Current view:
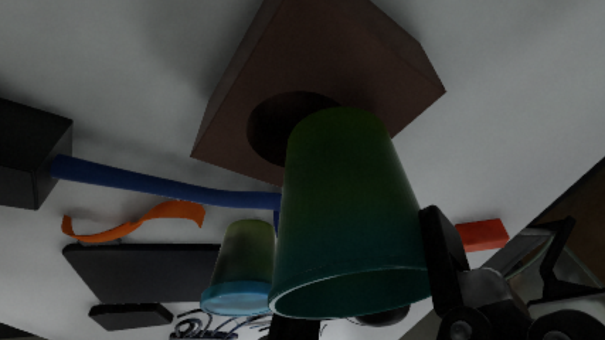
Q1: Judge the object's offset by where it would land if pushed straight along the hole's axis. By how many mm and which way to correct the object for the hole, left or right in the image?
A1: 19.3 mm left
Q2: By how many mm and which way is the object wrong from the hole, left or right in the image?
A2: 19.3 mm right
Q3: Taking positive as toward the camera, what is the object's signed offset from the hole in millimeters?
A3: +2.7 mm
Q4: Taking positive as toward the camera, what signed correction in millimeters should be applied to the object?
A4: -2.7 mm
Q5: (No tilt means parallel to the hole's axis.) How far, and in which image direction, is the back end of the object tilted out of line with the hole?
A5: 2° to the right
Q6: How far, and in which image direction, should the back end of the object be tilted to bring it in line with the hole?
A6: 2° to the left
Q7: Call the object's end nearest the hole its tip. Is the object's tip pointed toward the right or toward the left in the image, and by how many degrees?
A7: Toward the left, 2°
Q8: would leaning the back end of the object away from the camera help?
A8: no
